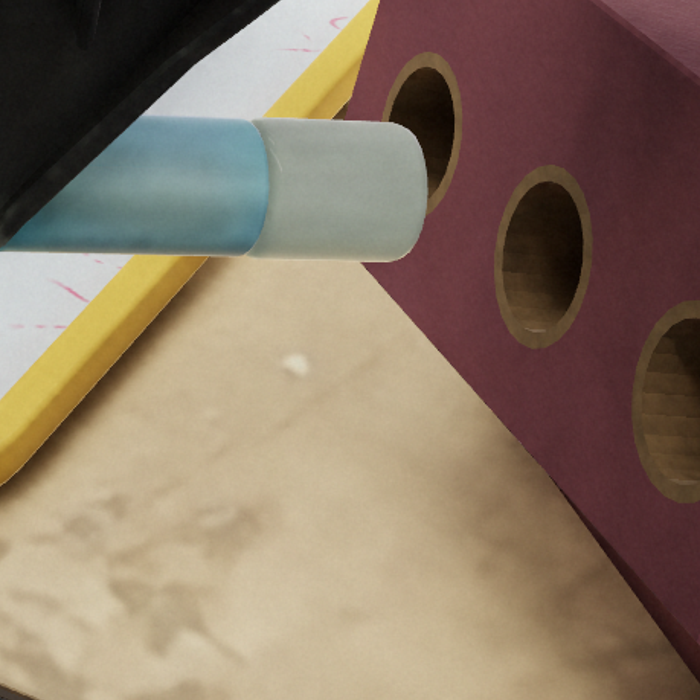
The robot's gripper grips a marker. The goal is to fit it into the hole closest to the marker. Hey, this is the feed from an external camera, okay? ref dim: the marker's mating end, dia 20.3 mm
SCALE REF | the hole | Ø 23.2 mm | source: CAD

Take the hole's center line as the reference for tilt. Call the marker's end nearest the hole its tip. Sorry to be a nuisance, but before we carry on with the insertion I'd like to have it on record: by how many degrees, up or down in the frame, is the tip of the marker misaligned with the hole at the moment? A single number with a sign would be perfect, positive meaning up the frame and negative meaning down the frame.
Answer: +4°

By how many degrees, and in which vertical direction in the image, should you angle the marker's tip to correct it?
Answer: 4° down

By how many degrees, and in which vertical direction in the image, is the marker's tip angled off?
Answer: 4° up

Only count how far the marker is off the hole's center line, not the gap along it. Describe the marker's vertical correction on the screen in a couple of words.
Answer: Move it down

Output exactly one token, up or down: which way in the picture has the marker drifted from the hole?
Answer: up

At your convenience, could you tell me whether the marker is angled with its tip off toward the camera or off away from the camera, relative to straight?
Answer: Toward

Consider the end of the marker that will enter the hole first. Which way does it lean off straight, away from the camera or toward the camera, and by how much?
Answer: Toward the camera, 2°

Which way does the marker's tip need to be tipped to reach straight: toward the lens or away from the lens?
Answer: Away from the lens, by 2°.

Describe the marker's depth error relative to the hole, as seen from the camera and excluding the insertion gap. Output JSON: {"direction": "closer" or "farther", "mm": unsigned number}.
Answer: {"direction": "closer", "mm": 7.0}

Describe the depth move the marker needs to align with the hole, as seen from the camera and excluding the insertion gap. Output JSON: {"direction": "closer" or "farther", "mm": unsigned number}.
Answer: {"direction": "farther", "mm": 7.0}

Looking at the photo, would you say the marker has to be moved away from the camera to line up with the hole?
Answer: Yes
